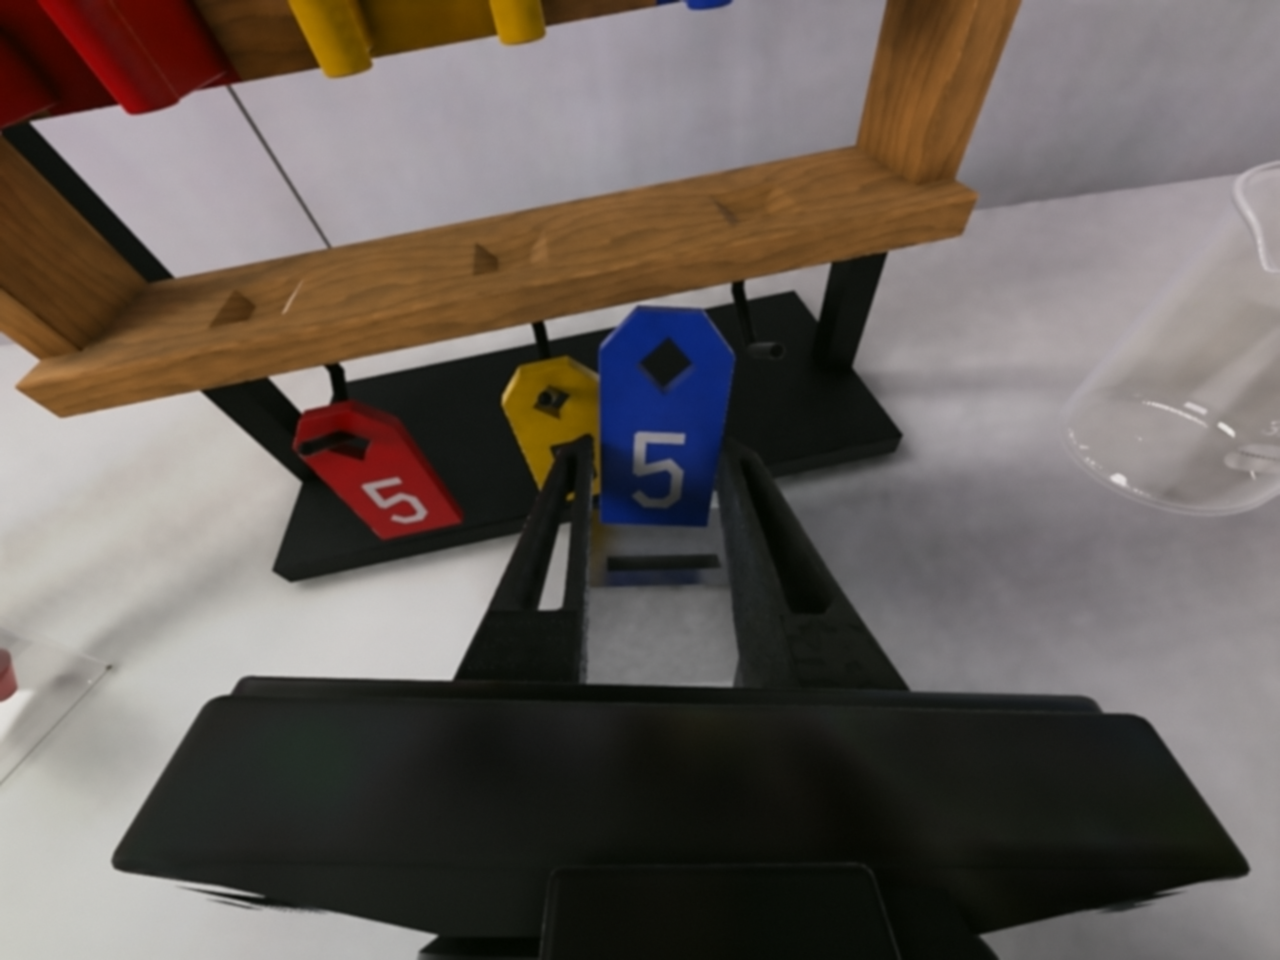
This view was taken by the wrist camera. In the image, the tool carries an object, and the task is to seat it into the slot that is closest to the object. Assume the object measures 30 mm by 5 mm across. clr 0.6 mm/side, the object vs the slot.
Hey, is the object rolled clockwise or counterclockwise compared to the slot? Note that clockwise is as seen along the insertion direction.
clockwise

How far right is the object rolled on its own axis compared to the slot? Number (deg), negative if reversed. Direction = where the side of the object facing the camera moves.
-5

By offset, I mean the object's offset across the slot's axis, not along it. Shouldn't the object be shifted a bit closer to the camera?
Yes

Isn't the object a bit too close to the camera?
No

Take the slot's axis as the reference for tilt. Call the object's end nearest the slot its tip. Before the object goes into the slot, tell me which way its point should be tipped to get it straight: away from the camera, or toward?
Toward

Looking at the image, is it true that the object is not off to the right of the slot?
Yes

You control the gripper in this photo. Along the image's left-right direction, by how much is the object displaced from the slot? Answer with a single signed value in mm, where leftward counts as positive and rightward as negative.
+3.5 mm

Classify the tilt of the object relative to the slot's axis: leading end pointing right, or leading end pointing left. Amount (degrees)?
1° left

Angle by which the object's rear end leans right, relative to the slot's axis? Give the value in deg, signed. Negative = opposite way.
1
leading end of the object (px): (653, 520)
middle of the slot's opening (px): (663, 562)
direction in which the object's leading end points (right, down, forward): [-0.04, 0.83, 0.56]
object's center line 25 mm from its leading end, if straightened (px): (658, 440)
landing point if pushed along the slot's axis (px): (652, 541)
